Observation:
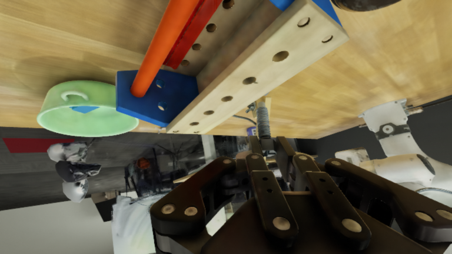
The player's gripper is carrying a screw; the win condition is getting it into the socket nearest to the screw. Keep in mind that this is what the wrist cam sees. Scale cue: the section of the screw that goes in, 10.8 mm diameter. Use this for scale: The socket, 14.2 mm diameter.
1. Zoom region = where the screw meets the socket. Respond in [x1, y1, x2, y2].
[220, 50, 320, 150]
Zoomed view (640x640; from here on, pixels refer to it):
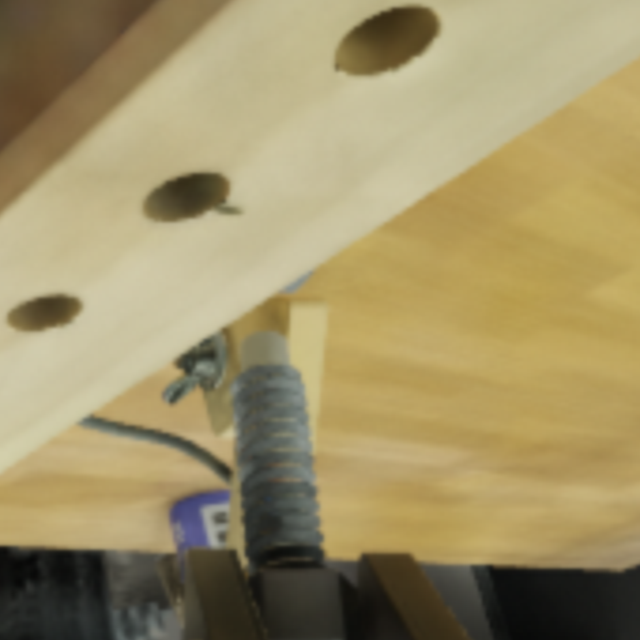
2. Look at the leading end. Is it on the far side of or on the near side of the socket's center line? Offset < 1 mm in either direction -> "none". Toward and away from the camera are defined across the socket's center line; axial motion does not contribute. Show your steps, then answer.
Leading end at [263, 342], socket at [186, 199]
Gap along the axis ≈ 28.5 mm
Pushed straight in, it lands at [219, 182]
Its miss has a component of 6.0 px to the near side
Scale that way ≈ 3.13 px/mm
Offset = 6.0 / 3.13 = 1.9 mm
=> Near side
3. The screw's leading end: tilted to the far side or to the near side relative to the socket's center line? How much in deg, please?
Far side, 11°
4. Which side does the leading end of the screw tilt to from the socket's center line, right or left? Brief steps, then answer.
Leading end at [263, 342]
30 mm back along its center line: [281, 520]
If it were straight, that would be at [314, 527]
The difference has a component of 30.1 px left
At about 7.13 px/mm, that's 30.1 / 7.13 = 4.2 mm
Its tail end leans asin(4.2 / 30) = 8° that way, so its leading end points right
=> Right
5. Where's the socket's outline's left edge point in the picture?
[143, 212]
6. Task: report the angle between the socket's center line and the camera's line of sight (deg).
61°
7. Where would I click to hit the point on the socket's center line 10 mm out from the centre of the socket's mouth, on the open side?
[200, 253]
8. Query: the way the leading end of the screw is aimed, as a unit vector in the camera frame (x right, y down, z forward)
[0.00, -0.89, 0.45]
